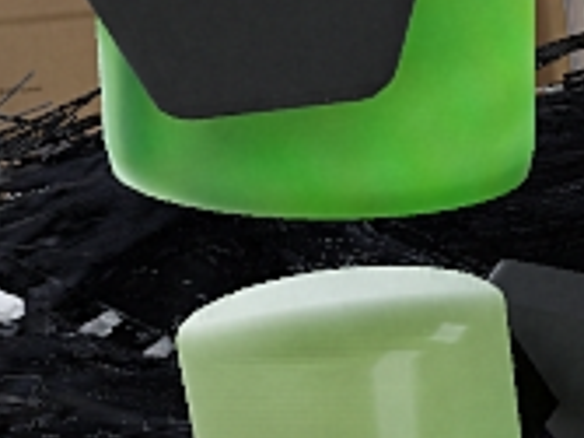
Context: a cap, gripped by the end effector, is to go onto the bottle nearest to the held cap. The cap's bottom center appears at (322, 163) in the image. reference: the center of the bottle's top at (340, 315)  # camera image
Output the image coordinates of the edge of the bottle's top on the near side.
(348, 370)

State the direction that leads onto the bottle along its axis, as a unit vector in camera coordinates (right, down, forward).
[0.10, 0.91, 0.41]

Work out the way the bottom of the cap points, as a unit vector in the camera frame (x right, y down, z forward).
[-0.03, 0.91, 0.41]

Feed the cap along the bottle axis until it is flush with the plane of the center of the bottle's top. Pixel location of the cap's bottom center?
(343, 312)

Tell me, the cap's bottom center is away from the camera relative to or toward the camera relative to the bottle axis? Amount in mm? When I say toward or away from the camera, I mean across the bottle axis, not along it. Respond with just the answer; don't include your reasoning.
0.6 mm away

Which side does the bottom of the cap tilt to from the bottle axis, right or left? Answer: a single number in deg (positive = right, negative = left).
-7

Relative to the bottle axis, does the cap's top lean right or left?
Right
